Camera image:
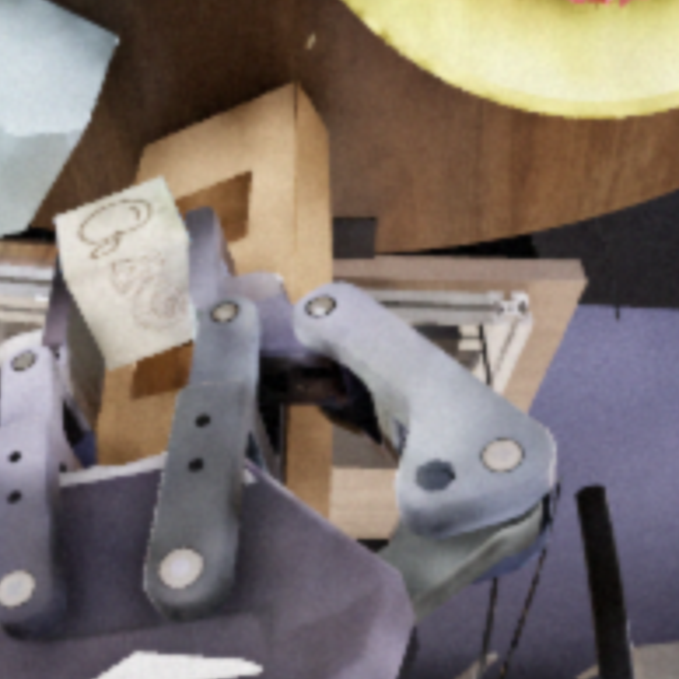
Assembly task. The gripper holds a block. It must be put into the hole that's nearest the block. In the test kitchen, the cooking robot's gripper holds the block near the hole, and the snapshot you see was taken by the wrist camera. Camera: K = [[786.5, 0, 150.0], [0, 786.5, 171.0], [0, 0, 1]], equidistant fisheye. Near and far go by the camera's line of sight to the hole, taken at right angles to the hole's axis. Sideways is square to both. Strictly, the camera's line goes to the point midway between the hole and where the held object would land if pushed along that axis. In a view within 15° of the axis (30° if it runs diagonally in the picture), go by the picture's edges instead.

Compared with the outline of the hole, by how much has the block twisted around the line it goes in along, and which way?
Anticlockwise, 23°.

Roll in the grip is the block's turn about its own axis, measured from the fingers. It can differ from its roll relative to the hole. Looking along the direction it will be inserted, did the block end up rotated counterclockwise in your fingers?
Yes

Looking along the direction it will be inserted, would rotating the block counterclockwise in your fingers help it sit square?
No

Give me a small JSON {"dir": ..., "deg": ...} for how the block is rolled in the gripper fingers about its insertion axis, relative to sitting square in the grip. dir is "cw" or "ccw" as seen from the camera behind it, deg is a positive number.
{"dir": "ccw", "deg": 11}

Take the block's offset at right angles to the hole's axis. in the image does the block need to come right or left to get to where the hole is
right

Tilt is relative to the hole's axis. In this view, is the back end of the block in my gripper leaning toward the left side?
No

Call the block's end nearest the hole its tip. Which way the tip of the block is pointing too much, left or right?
It points too much to the left.
